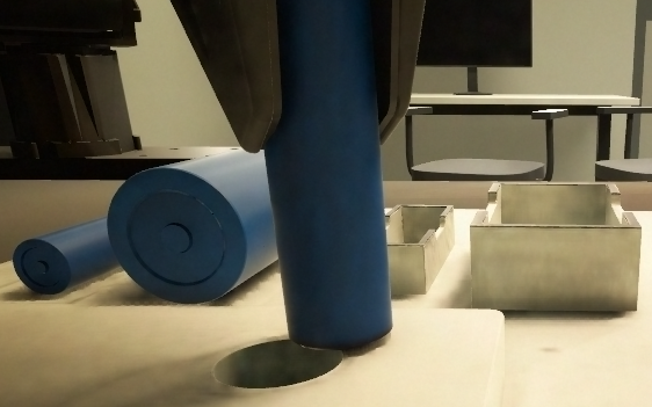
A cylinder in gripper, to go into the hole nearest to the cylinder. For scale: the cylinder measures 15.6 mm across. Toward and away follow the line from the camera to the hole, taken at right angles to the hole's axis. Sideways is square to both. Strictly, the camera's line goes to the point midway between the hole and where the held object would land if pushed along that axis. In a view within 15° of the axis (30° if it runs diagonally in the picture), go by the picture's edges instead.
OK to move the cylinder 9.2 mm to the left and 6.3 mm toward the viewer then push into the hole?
Yes. It's already straight, so go ahead.
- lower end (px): [342, 331]
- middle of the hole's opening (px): [280, 360]
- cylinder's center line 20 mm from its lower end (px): [329, 203]
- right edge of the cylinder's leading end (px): [392, 325]
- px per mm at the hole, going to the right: 7.5
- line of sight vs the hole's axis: 67.8°
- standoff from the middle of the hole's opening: 1.0 mm
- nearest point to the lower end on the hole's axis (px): [279, 354]
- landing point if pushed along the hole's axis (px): [342, 337]
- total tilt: 1.2°
